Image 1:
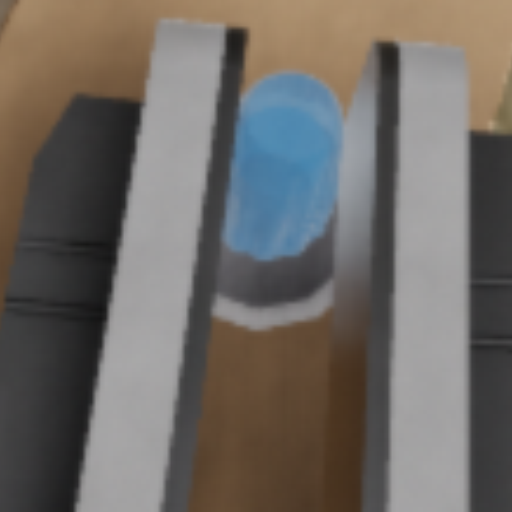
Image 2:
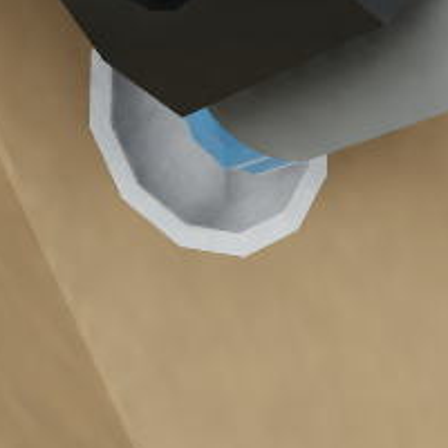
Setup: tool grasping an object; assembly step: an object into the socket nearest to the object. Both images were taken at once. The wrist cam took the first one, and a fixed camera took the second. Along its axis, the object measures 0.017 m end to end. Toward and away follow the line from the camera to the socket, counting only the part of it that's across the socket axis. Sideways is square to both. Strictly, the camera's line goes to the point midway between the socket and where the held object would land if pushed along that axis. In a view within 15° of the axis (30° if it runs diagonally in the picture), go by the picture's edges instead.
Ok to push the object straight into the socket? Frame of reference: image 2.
Not yet. Tilt the object's tail end 4.5° up in the image, pivoting on its leading end. Then push it straight in.
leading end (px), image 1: (269, 196)
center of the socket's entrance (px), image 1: (266, 205)
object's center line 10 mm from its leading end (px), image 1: (282, 150)
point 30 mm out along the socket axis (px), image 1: (300, 84)
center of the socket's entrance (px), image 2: (213, 115)
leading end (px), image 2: (240, 95)
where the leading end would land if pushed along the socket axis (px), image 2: (212, 111)
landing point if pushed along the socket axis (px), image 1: (265, 208)
